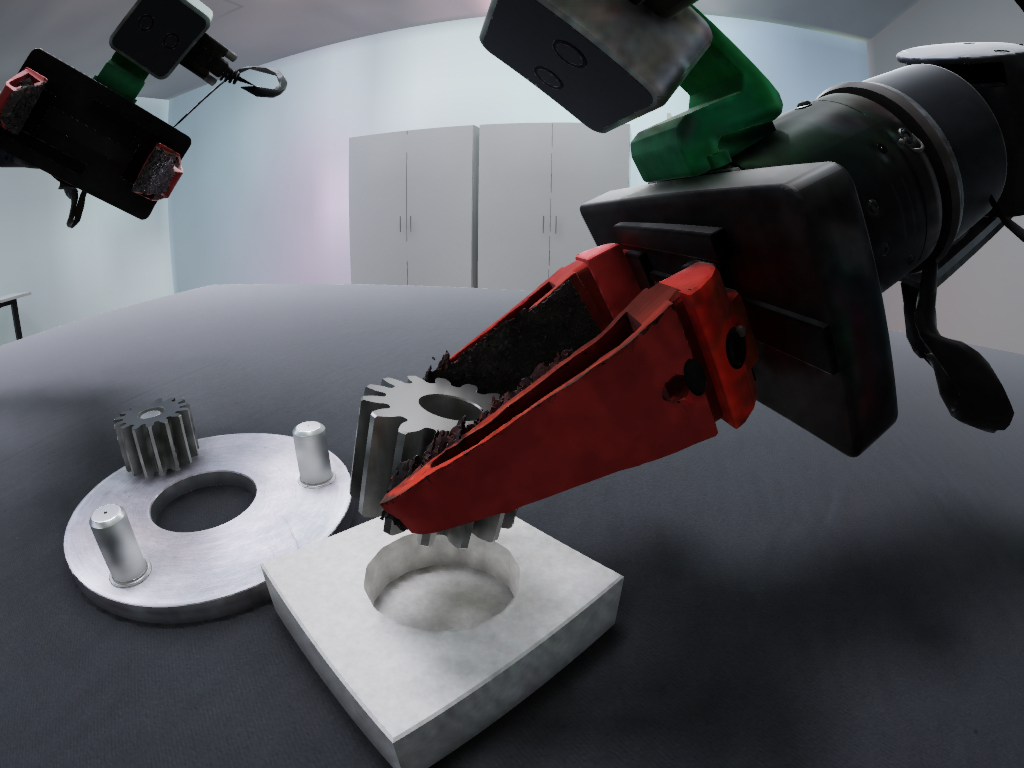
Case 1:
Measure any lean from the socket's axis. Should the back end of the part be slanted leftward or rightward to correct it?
It should be slanted leftward.

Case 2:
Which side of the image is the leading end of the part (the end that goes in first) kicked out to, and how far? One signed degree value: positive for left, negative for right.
13°

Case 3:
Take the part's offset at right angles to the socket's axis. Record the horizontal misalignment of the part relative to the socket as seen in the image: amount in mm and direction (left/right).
0.8 mm left

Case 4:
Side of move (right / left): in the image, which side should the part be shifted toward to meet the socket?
Right

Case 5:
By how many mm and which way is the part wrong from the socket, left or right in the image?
0.8 mm left

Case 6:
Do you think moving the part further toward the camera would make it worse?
Yes
